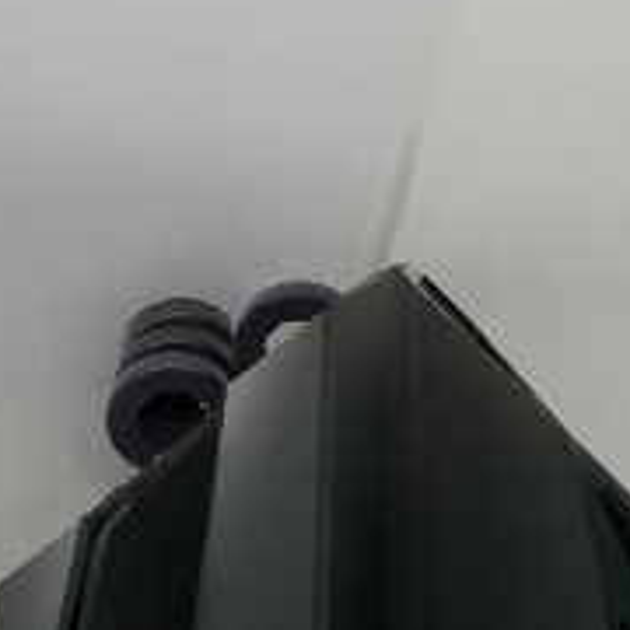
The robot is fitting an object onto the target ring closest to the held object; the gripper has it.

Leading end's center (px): [300, 340]
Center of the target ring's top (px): [172, 422]
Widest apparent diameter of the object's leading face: 139 px
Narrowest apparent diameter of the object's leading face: 120 px
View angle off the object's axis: 29°
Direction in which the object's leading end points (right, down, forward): [0.00, -0.43, 0.90]
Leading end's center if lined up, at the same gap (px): [173, 439]
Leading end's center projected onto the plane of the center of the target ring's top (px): [298, 324]
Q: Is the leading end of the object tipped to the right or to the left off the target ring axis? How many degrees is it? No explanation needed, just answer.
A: 5° right
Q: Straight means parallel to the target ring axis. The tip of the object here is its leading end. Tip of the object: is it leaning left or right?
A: Right.
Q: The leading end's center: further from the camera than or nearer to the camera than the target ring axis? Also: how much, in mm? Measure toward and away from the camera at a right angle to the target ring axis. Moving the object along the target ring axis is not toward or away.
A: 7.1 mm nearer
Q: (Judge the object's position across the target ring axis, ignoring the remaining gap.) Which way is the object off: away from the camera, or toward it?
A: toward
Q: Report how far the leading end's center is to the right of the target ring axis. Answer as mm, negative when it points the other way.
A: 9.4
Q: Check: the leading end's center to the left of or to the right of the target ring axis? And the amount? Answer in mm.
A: 9.4 mm right
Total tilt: 6°
